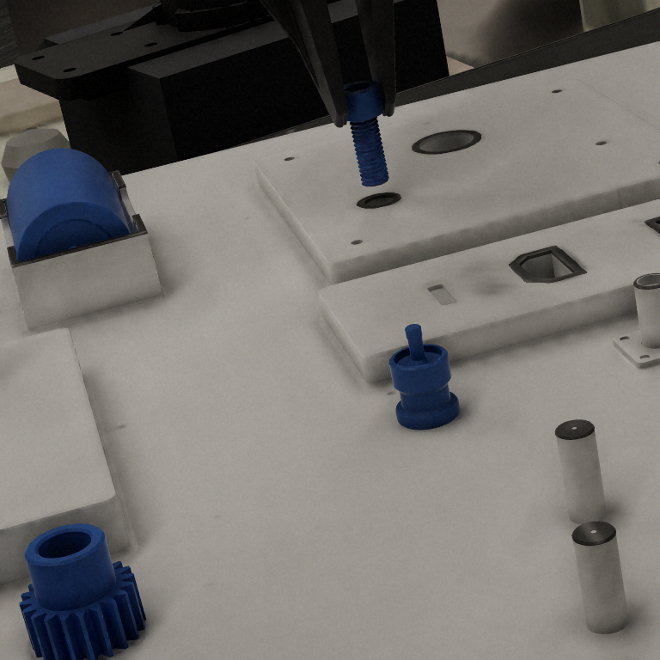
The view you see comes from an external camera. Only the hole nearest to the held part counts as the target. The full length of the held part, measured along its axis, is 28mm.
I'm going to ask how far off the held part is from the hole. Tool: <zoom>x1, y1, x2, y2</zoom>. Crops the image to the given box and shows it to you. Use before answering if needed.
<zoom>280, 50, 460, 230</zoom>
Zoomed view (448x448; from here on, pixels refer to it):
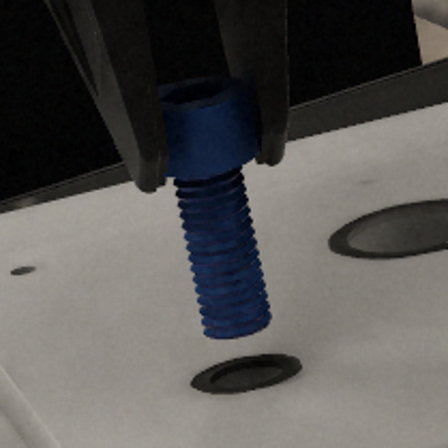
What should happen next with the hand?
Shift the held part 1.7 mm away from the camera. Then guide it straight in.
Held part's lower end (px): (238, 328)
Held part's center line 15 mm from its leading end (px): (217, 205)
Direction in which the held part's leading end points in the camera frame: [0.17, 0.90, 0.40]
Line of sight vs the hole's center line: 71°
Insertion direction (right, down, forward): [0.19, 0.91, 0.38]
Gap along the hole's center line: 6.2 mm
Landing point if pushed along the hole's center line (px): (247, 378)
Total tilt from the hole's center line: 1°
